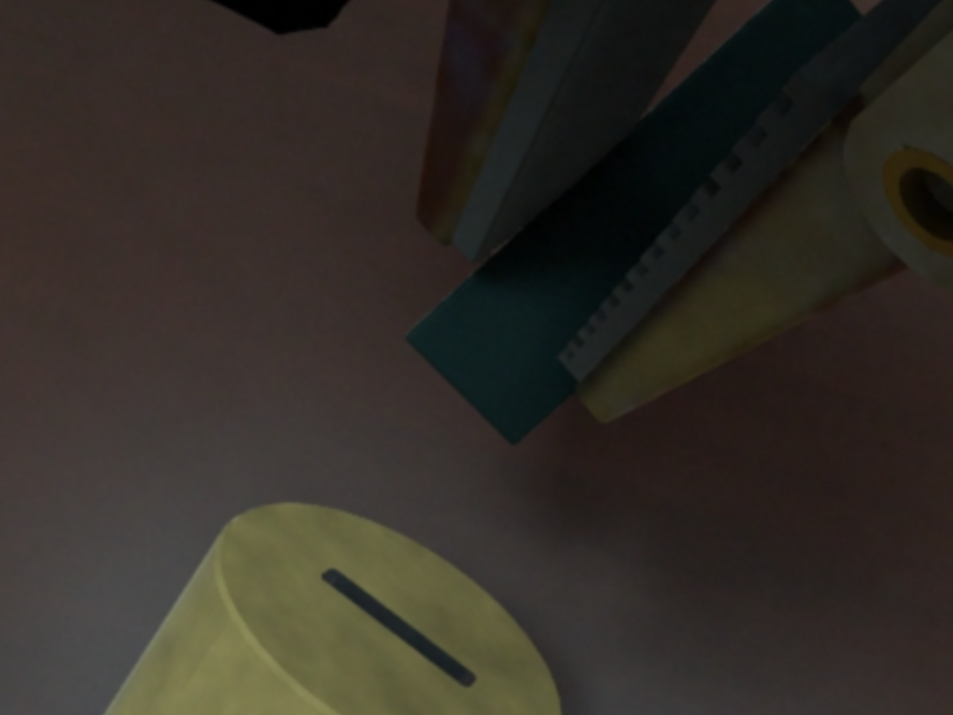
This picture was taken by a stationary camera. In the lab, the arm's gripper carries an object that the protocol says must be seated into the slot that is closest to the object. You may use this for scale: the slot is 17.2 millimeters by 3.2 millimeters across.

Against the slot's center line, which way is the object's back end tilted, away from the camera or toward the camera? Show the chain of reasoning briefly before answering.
If it were straight, the object would be seen about 71° from end-on
It's seen about 79° from end-on
Its back end leans 79 - 71 = 8° away from the camera, so its leading end points toward the camera
Answer: away

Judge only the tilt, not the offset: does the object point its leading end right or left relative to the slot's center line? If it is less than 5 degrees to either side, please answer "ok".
left

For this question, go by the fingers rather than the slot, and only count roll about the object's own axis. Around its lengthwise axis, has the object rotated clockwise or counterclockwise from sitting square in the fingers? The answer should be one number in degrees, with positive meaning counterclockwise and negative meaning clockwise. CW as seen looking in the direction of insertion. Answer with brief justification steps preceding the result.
Across its leading end, its midline runs from (403, 336) to (513, 446)
Square in the fingers, that would run from (406, 333) to (511, 451)
So it's rolled about 16° counterclockwise
Answer: +16

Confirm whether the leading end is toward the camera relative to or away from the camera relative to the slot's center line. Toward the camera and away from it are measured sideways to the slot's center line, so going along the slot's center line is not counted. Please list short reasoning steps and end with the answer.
Leading end at (459, 392), slot at (399, 627)
Gap along the axis ≈ 26.2 mm
Pushed straight in, it lands at (324, 591)
Its miss has a component of 10.7 px toward the camera
Scale that way ≈ 4.58 px/mm
Offset = 10.7 / 4.58 = 2.3 mm
Answer: toward

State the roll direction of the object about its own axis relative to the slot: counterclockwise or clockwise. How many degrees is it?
18 degrees counterclockwise
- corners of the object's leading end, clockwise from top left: (403, 334), (512, 444), (513, 448), (402, 338)
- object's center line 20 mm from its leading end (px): (608, 257)
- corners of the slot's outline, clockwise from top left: (328, 582), (341, 574), (468, 670), (458, 681)
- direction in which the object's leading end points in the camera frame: [-0.74, 0.66, 0.09]
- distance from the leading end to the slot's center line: 8.8 mm
